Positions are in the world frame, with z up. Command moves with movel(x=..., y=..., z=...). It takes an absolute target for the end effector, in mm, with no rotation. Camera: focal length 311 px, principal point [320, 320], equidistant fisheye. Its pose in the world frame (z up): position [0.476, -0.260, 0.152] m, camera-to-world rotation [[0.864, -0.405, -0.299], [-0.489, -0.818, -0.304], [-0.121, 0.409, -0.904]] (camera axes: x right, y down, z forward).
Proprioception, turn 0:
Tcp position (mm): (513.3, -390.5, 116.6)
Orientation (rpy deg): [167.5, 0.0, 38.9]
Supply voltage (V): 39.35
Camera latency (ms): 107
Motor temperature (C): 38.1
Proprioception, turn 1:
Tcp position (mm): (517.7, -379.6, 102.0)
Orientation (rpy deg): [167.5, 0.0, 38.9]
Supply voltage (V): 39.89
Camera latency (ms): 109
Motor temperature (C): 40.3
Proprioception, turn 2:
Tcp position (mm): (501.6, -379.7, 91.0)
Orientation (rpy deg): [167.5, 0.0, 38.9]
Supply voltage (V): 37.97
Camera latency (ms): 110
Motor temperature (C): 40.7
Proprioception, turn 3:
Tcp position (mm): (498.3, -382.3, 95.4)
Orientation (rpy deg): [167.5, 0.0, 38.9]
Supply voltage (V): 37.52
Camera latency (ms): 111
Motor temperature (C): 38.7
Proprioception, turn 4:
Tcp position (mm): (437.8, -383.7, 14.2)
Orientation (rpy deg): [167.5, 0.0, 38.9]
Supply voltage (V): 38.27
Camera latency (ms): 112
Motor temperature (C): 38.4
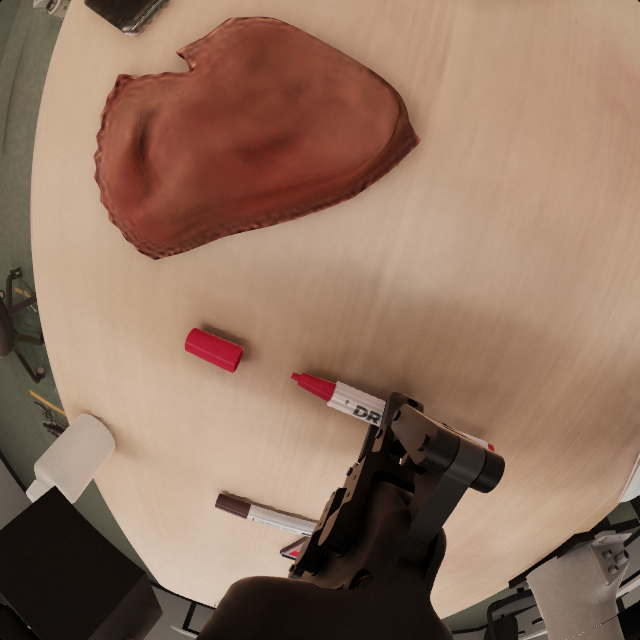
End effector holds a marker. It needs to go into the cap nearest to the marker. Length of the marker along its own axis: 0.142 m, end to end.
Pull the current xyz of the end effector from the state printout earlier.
(437.8, -383.7, 14.2)
